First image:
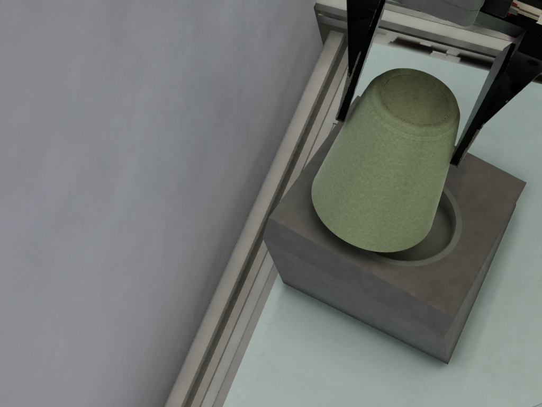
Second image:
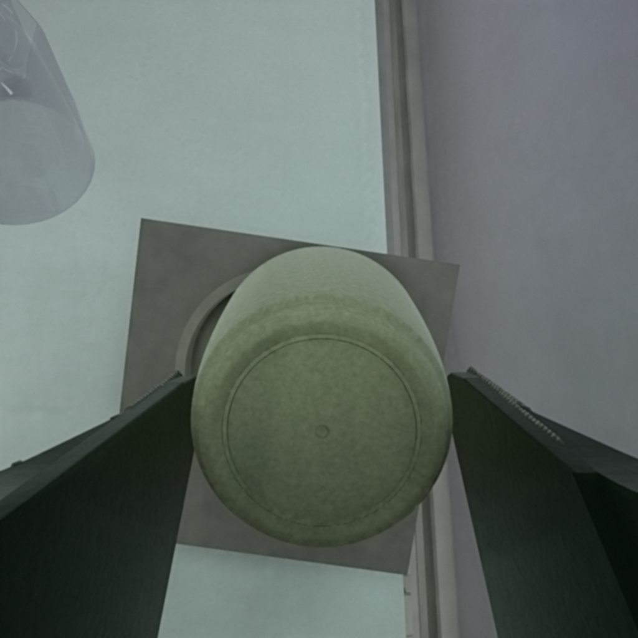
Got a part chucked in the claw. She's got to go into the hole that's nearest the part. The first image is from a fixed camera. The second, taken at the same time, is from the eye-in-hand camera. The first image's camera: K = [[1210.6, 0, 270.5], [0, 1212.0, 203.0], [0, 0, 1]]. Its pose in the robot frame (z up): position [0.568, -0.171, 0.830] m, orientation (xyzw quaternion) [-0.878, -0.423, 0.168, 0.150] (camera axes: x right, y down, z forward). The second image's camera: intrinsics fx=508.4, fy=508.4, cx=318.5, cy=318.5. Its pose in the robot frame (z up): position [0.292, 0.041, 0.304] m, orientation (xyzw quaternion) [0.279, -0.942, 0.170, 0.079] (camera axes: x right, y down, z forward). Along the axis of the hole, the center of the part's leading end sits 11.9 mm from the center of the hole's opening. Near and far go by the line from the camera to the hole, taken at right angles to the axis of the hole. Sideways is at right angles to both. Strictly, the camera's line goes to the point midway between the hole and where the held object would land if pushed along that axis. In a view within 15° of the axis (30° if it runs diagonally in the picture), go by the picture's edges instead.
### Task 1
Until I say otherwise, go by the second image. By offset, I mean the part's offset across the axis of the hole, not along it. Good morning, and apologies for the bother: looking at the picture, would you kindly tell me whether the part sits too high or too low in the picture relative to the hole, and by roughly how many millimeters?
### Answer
Too high, by 12.5 mm

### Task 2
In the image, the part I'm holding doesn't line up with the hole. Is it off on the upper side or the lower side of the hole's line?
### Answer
upper

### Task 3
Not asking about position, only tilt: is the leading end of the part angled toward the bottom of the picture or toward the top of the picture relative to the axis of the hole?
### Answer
Up

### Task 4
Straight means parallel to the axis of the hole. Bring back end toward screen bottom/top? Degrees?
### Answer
Toward screen top, 2°
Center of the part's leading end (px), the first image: (372, 202)
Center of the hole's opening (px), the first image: (395, 210)
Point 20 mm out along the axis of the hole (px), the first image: (404, 191)
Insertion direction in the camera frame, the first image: [-0.19, 0.62, 0.76]
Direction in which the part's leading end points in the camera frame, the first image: [-0.20, 0.64, 0.74]
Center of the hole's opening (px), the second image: (282, 374)
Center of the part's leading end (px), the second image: (320, 350)
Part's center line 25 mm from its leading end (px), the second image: (320, 363)
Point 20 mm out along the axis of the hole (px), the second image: (278, 385)
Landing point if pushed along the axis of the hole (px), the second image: (320, 345)
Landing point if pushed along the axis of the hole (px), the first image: (367, 214)
